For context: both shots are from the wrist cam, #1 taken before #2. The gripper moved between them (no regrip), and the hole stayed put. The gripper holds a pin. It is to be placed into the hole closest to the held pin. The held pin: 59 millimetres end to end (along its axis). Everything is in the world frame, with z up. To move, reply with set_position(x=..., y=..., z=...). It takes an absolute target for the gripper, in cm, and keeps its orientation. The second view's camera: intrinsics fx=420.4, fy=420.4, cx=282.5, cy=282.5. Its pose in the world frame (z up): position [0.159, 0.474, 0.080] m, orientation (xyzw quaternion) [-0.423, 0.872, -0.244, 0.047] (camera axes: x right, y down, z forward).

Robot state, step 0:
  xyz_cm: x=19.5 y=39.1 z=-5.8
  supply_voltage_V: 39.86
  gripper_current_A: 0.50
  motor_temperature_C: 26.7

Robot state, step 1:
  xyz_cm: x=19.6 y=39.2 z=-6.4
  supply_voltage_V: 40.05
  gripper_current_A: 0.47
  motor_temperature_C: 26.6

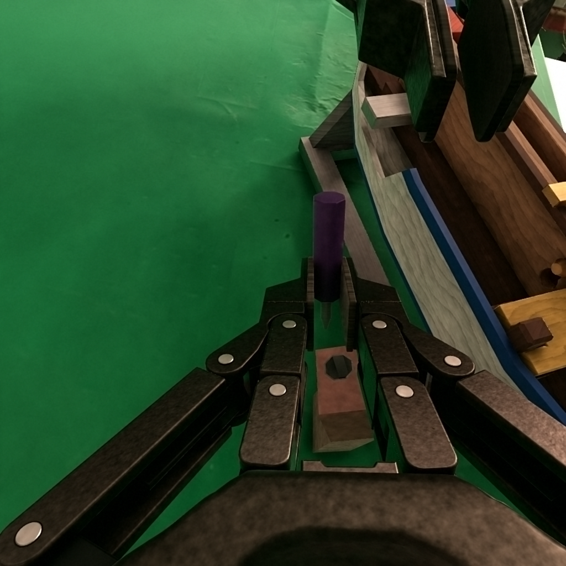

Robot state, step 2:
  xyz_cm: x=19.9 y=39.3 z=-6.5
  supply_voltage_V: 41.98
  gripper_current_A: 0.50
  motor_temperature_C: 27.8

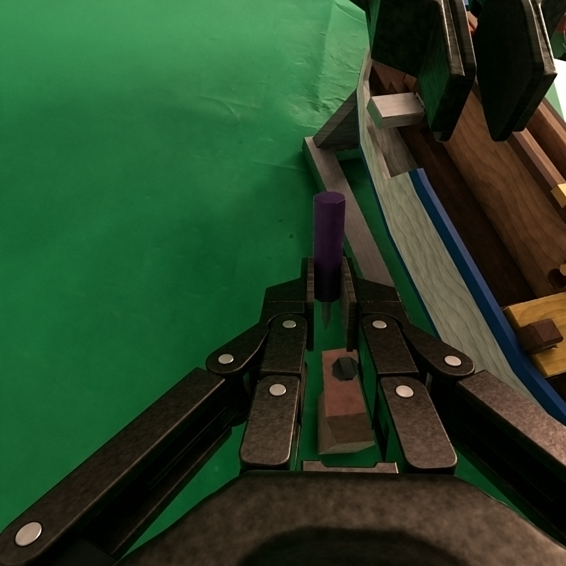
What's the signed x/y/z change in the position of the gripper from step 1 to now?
x=0.3 y=0.1 z=-0.1
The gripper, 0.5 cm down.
set_position(x=19.9, y=39.3, z=-7.0)
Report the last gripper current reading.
0.50 A
